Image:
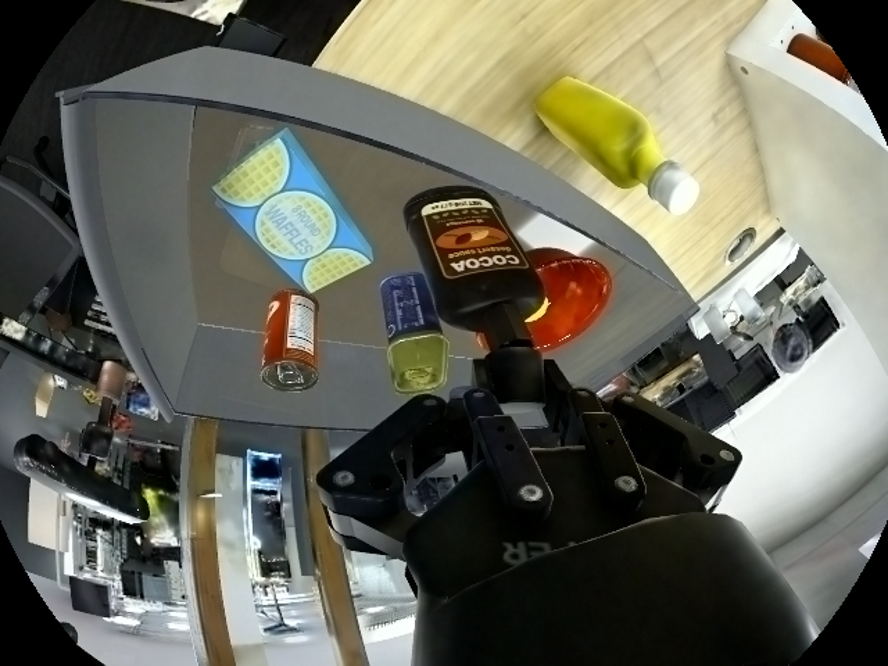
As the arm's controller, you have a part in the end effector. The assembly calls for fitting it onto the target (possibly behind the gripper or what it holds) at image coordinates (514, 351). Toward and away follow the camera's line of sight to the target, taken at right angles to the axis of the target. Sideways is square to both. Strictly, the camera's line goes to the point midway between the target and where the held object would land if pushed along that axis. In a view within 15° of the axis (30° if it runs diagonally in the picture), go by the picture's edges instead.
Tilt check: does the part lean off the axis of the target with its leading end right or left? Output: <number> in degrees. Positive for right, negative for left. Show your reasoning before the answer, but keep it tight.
Leading end at [513, 357]
20 mm back along its center line: [515, 395]
If it were straight, that would be at [526, 391]
The difference has a component of 12.6 px left
At about 2.05 px/mm, that's 12.6 / 2.05 = 6.1 mm
Its tail end leans asin(6.1 / 20) = 18° that way, so its leading end points right
=> 18

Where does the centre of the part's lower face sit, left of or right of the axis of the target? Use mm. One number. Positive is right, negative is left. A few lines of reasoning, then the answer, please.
Leading end at [513, 357], target at [514, 351]
Gap along the axis ≈ 6.1 mm
Pushed straight on, it lands at [509, 347]
Its miss has a component of 3.4 px left
Scale that way ≈ 1.89 px/mm
Offset = 3.4 / 1.89 = 1.8 mm
=> -1.8

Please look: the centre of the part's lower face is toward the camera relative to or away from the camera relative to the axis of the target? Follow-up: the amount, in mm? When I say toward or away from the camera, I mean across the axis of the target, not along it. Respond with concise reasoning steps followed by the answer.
Leading end at [513, 357], target at [514, 351]
Gap along the axis ≈ 6.1 mm
Pushed straight on, it lands at [509, 347]
Its miss has a component of 5.2 px toward the camera
Scale that way ≈ 0.91 px/mm
Offset = 5.2 / 0.91 = 5.7 mm
=> 5.7 mm toward

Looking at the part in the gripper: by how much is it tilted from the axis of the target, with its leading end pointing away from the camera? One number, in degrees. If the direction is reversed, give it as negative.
-7

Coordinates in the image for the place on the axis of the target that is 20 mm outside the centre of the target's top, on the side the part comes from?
[527, 383]

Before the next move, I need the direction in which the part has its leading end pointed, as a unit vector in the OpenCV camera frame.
[0.03, -0.91, 0.41]
